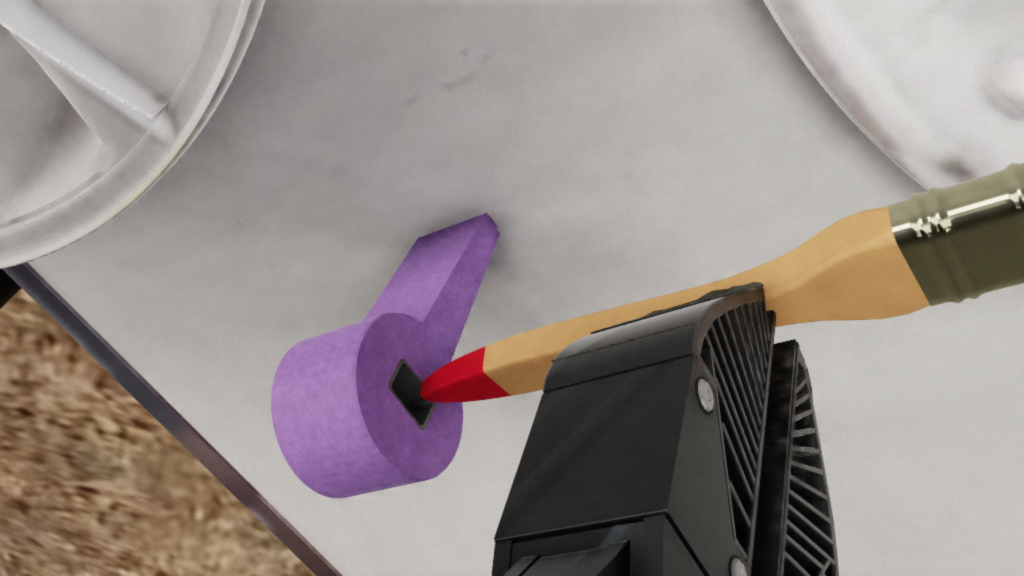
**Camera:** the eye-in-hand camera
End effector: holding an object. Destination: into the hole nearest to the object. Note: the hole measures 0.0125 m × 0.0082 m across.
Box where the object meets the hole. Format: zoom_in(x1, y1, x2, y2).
zoom_in(350, 230, 600, 480)
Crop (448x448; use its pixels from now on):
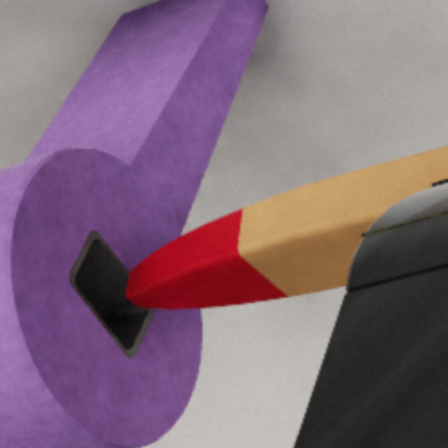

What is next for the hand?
Roll the object 17° clockwise, as seen from its back end. Shift the object 4.2 mm toward the camera. Then push it straight in.
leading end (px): (134, 289)
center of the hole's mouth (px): (112, 294)
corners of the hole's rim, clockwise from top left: (96, 234), (150, 306), (129, 354), (72, 281)
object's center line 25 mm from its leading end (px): (303, 242)
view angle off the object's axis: 54°
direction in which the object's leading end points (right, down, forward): [-0.83, 0.27, 0.49]
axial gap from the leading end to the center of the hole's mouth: 0.2 mm
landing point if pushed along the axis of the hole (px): (132, 289)
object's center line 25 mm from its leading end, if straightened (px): (303, 243)
